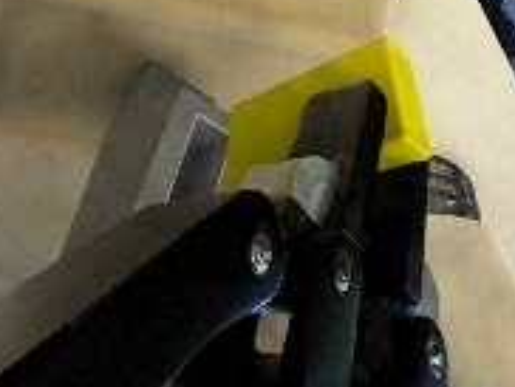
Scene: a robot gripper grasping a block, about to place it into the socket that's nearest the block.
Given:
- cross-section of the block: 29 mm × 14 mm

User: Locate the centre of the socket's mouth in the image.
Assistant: (201,168)
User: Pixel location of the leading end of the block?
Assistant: (241,157)
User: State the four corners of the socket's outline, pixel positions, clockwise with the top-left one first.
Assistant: (197,116), (230,136), (206,227), (165,208)
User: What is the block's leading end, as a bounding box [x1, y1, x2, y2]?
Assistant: [220, 105, 258, 214]
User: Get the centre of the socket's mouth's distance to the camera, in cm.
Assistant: 17.8 cm
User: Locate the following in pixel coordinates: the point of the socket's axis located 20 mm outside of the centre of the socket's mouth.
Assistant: (237,157)
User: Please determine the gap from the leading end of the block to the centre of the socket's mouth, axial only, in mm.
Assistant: 26.5 mm
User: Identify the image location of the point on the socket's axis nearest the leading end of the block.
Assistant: (250,152)
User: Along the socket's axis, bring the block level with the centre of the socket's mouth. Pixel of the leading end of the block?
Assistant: (191,173)
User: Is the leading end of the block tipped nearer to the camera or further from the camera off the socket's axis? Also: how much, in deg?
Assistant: nearer, 8°
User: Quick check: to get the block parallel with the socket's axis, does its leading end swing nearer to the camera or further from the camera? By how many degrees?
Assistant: further, 8°
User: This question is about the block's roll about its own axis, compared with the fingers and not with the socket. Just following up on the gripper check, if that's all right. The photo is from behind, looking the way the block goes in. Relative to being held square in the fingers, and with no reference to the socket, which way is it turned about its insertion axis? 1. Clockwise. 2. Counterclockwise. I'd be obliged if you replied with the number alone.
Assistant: 2
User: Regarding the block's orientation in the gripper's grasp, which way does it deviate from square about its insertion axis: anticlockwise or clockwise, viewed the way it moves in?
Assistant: Anticlockwise
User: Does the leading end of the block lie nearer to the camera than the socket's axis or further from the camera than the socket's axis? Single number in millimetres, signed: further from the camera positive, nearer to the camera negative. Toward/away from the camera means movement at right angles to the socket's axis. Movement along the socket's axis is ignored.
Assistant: -4.1
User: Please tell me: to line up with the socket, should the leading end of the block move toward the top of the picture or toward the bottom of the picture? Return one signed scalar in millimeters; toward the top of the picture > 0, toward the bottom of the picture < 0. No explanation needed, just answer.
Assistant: 0.4
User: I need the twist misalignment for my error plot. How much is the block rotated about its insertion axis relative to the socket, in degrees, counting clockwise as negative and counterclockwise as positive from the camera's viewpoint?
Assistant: 8°
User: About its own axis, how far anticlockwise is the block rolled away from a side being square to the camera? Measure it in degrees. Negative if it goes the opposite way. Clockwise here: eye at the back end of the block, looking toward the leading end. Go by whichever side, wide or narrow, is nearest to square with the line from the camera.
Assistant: -31
